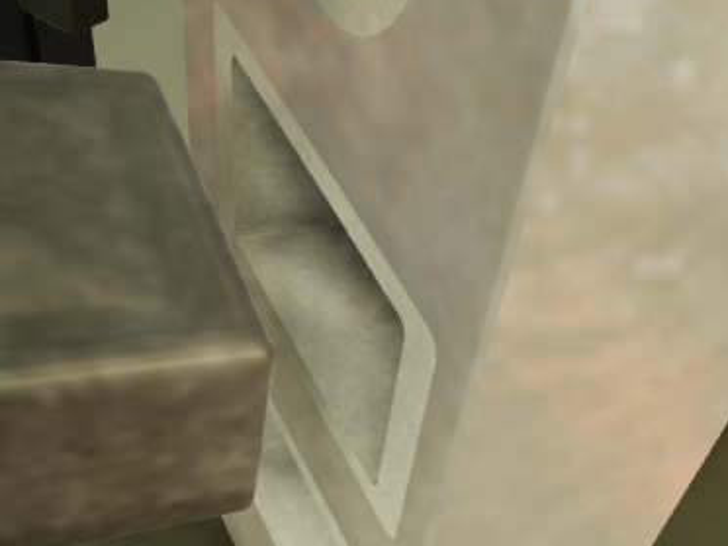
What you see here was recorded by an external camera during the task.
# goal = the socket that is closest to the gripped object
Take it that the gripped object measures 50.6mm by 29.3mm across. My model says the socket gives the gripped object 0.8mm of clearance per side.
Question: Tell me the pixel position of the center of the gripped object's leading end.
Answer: (207, 288)
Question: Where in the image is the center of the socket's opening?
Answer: (304, 271)
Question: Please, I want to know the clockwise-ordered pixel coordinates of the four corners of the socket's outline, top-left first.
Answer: (231, 48), (407, 325), (376, 492), (233, 235)
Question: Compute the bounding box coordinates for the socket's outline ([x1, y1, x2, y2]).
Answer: [231, 48, 407, 492]
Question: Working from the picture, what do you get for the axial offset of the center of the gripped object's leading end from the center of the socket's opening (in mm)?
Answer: 12 mm
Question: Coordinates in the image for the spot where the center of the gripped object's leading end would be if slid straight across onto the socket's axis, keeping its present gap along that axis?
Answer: (210, 286)
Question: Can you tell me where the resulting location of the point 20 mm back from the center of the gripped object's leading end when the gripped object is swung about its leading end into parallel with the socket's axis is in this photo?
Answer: (22, 318)
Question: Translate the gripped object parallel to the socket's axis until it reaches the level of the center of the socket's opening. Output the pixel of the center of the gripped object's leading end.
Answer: (299, 274)
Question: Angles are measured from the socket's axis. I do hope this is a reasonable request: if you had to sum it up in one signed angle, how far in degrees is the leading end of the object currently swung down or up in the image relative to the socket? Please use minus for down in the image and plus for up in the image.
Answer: -6°
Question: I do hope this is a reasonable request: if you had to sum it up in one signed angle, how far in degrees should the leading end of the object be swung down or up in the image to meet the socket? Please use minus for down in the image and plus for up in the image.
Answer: +6°
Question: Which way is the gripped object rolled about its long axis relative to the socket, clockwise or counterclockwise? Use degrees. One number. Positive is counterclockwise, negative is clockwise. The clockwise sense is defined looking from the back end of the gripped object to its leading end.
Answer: -1
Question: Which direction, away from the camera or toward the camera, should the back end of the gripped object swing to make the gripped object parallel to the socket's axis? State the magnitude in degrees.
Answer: away, 1 degree
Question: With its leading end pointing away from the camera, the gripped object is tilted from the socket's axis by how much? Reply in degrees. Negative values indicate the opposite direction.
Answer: 1
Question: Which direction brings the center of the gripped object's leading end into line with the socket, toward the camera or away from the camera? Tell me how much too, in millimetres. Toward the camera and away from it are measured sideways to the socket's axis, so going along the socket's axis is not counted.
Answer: toward, 2 mm
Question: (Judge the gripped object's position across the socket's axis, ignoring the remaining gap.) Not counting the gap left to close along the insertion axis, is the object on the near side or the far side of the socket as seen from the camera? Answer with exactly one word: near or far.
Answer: far
